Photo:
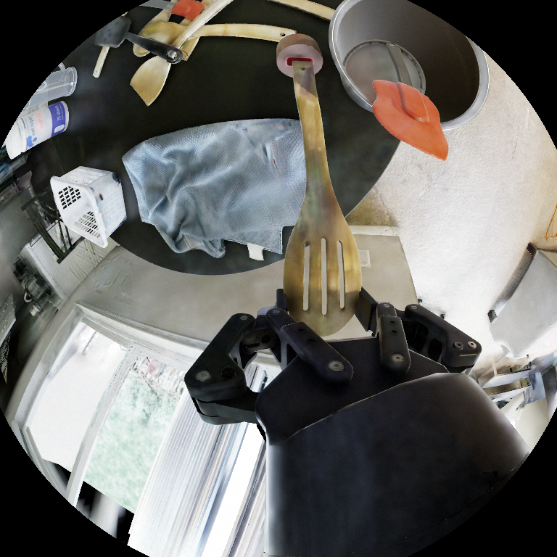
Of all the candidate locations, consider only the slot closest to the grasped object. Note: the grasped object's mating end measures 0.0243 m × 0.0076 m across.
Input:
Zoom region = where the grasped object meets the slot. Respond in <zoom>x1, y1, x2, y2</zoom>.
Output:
<zoom>250, 30, 350, 130</zoom>
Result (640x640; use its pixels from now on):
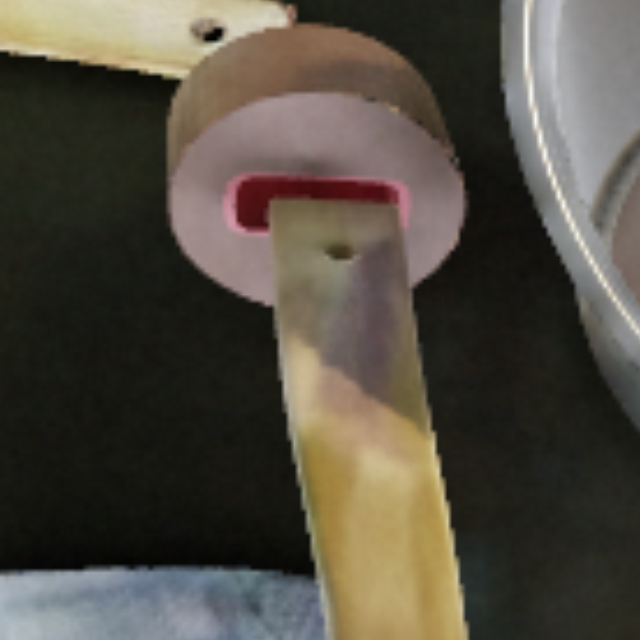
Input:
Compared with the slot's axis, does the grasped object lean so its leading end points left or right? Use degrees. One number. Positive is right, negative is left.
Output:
0
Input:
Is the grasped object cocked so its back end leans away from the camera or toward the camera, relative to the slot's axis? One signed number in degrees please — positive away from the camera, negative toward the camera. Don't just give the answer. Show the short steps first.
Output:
If it were straight, the grasped object would be seen about 28° from end-on
It's seen about 32° from end-on
Its back end leans 32 - 28 = 4° away from the camera, so its leading end points toward the camera
So: 4
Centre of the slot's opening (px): [317, 206]
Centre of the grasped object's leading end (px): [333, 209]
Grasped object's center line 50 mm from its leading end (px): [358, 354]
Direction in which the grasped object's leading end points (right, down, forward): [-0.02, -1.00, -0.01]
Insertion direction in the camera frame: [0.00, -1.00, 0.06]
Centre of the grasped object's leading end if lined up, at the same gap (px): [317, 210]
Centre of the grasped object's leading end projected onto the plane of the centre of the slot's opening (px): [332, 204]
